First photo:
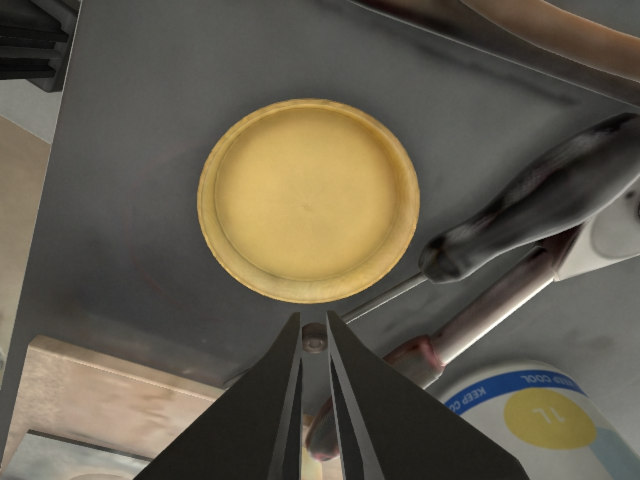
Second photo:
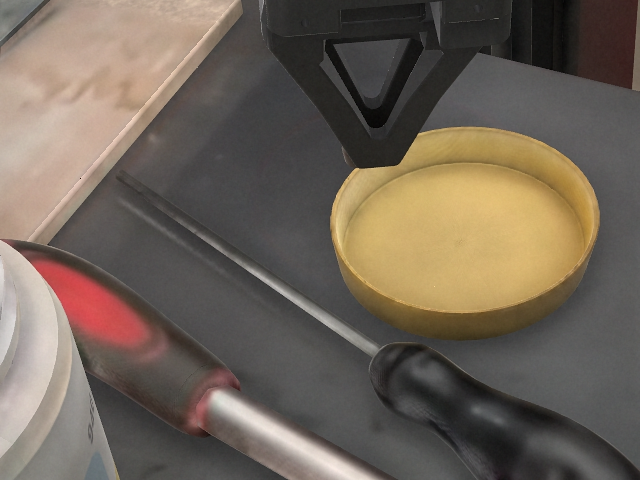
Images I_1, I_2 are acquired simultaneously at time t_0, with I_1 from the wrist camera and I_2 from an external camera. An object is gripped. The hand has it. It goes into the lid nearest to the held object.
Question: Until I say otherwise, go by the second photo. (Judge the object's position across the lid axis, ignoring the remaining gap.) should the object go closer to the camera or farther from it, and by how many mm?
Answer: farther from the camera, 2.2 mm

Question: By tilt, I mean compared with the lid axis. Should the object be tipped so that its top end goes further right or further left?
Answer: right

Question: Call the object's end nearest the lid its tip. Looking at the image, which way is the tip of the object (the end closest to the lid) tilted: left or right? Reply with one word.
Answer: right

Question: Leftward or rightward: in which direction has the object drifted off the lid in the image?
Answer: Leftward

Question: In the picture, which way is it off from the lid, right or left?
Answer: left
